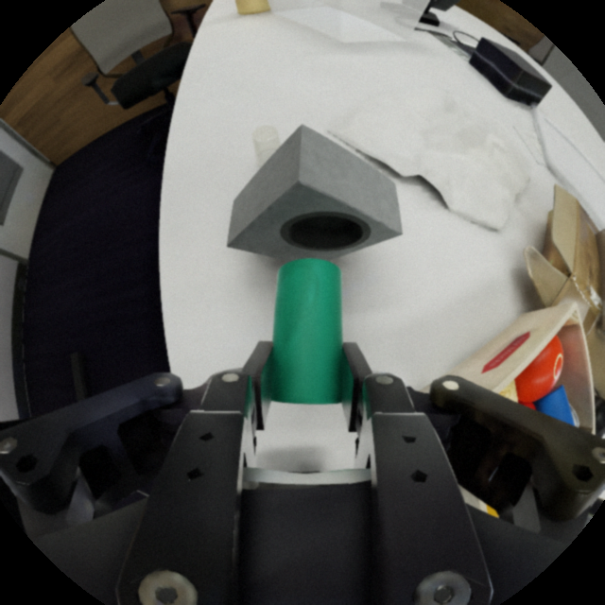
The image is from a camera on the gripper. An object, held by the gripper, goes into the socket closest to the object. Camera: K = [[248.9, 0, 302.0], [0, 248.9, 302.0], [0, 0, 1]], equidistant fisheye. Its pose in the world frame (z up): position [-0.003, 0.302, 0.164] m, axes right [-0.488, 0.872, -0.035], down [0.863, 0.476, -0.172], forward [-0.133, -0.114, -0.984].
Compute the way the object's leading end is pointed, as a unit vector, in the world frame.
[-0.87, -0.46, -0.18]
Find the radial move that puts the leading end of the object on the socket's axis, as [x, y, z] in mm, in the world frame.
[-3.3, 6.4, 5.6]
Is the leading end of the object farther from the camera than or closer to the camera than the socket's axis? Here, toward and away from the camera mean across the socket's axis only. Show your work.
Leading end at (309, 273), socket at (325, 234)
Gap along the axis ≈ 18.5 mm
Pushed straight in, it lands at (310, 238)
Its miss has a component of 4.6 px farther from the camera
Scale that way ≈ 0.84 px/mm
Offset = 4.6 / 0.84 = 5.5 mm
Answer: farther
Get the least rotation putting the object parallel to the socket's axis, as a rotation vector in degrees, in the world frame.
[-5, 9, 0]
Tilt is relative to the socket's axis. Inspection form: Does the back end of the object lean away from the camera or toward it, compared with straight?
The back end leans 10° toward the camera.
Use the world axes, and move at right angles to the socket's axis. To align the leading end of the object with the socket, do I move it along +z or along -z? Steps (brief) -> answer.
Move right ≈ 7.3 mm, along [-0.46, 0.89, 0.02]
Move farther from the camera ≈ -5.5 mm, along [-0.01, 0.02, -1.00]
z: 7.3 × 0.02 + -5.5 × -1.0 = 5.6 mm
Answer: +z
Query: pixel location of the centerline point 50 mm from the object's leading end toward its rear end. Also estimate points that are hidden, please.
(306, 379)
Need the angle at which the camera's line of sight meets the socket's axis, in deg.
64°
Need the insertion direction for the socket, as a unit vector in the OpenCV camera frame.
[0.03, -0.98, 0.17]
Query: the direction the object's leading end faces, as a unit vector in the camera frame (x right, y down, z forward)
[0.03, -0.94, 0.35]
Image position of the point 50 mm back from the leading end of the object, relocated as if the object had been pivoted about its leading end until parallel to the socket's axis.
(306, 378)
